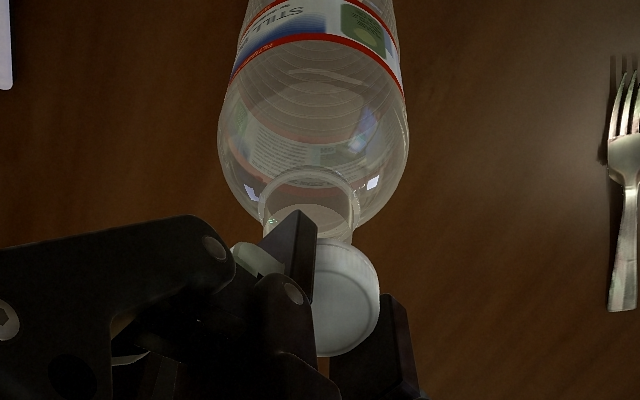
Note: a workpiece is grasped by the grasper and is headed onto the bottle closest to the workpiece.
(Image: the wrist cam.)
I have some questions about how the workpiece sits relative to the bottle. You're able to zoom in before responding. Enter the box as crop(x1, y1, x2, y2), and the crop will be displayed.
crop(200, 180, 390, 370)
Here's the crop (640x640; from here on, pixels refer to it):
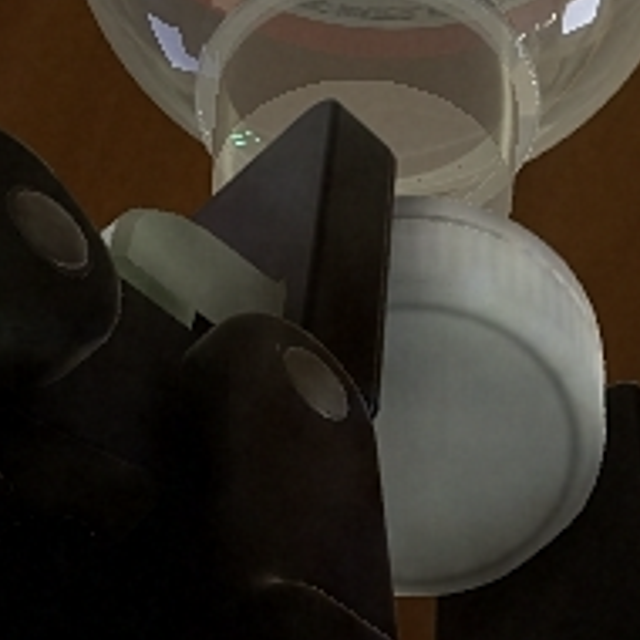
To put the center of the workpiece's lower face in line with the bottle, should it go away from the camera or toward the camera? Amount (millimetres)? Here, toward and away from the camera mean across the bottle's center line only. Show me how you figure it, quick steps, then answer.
Leading end at (412, 360), bottle at (362, 195)
Gap along the axis ≈ 16.8 mm
Pushed straight on, it lands at (417, 211)
Its miss has a component of 13.3 px away from the camera
Scale that way ≈ 9.04 px/mm
Offset = 13.3 / 9.04 = 1.5 mm
Answer: Toward, 1.5 mm
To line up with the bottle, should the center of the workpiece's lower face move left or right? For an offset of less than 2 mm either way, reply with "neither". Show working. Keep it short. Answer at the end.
Leading end at (412, 360), bottle at (362, 195)
Gap along the axis ≈ 16.8 mm
Pushed straight on, it lands at (417, 211)
Its miss has a component of 55.7 px right
Scale that way ≈ 12.24 px/mm
Offset = 55.7 / 12.24 = 4.6 mm
Answer: Left
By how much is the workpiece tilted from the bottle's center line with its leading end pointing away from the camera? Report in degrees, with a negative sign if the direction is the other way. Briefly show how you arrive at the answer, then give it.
If it were straight, the workpiece would be seen about 46° from end-on
It's seen about 32° from end-on
Its rear end leans 46 - 32 = 14° toward the camera, so its leading end points away from the camera
Answer: 14
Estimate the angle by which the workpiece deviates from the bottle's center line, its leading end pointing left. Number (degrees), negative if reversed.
0
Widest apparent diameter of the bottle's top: 303 px
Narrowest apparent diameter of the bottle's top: 224 px
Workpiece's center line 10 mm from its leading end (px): (410, 434)
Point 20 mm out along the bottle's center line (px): (351, 375)
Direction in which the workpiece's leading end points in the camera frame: [0.02, -0.41, 0.91]
